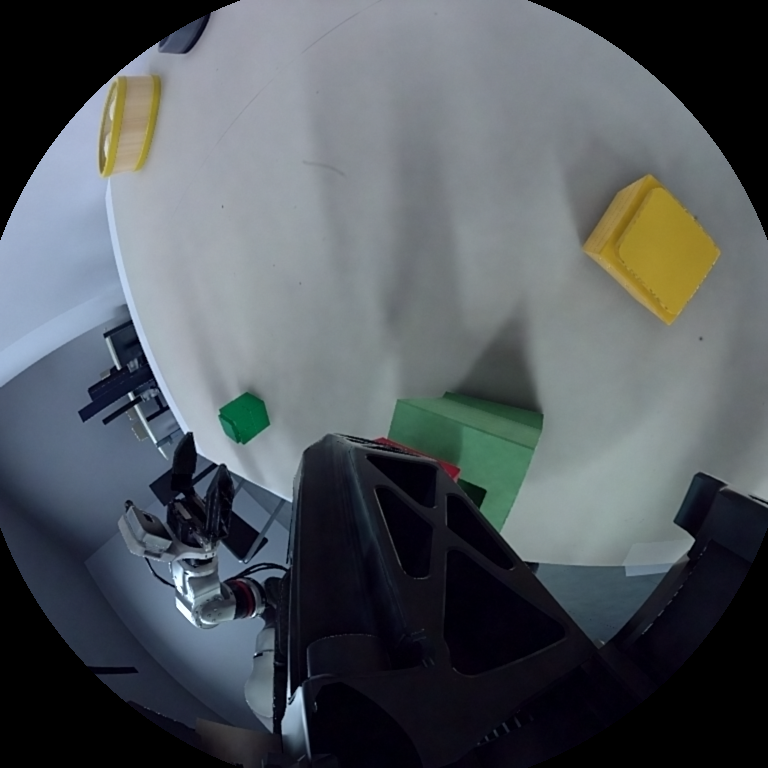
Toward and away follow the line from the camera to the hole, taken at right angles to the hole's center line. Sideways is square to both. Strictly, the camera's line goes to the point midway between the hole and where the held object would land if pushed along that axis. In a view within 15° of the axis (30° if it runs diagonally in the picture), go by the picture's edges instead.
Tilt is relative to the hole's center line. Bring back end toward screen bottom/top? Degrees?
Toward screen top, 5°
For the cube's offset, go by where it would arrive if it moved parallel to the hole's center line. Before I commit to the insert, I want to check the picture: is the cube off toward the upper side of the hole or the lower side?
It's off toward the upper side in the picture.
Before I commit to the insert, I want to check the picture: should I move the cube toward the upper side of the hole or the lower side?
Move it toward the lower side in the picture.
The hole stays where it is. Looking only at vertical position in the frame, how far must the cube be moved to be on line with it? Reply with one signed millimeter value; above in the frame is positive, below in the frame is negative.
-11.3 mm
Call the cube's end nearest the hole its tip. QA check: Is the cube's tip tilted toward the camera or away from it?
The tip is tilted 4° away from the camera.
